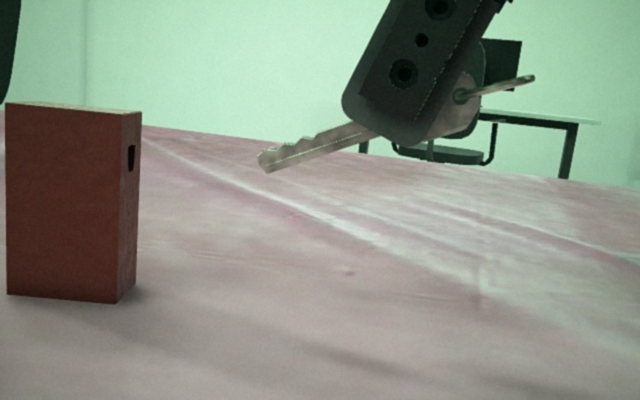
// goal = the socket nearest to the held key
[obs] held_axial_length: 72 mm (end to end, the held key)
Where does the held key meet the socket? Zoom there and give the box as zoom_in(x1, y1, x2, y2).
zoom_in(60, 40, 380, 360)
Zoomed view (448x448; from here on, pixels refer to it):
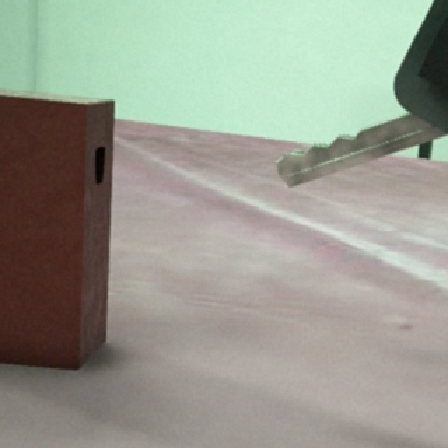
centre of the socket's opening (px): [99, 165]
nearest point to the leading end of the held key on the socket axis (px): [281, 183]
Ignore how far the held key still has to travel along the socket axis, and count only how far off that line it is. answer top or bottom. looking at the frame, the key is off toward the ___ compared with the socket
top
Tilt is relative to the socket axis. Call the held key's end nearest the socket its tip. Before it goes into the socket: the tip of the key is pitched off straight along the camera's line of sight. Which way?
Away from the lens
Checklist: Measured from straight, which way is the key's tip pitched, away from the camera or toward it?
The tip is pitched 16° away from the camera.
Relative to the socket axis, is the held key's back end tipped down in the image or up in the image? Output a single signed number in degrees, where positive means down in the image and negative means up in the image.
-23
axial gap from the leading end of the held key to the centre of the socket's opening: 35 mm
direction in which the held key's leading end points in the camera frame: [-0.92, 0.29, 0.25]
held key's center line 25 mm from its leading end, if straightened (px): [411, 186]
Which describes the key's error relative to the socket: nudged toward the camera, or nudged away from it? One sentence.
It's nudged toward the camera.
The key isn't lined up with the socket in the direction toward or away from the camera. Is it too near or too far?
Too near
